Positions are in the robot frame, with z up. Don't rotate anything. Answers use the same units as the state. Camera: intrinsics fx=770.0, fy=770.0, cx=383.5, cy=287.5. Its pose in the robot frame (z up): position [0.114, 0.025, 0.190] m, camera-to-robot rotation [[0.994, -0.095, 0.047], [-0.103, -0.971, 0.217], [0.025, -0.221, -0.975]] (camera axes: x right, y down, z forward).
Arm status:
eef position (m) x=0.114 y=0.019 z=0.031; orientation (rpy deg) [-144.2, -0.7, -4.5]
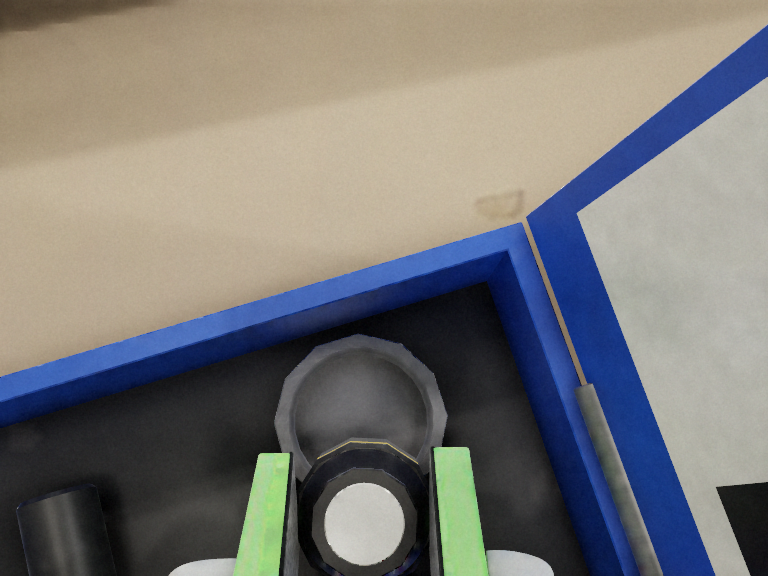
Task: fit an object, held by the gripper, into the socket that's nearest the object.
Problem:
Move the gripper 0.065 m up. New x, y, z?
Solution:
x=0.114 y=0.019 z=0.096
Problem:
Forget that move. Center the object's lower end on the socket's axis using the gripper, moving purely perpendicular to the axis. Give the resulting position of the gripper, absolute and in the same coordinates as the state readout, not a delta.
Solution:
x=0.115 y=0.037 z=0.031
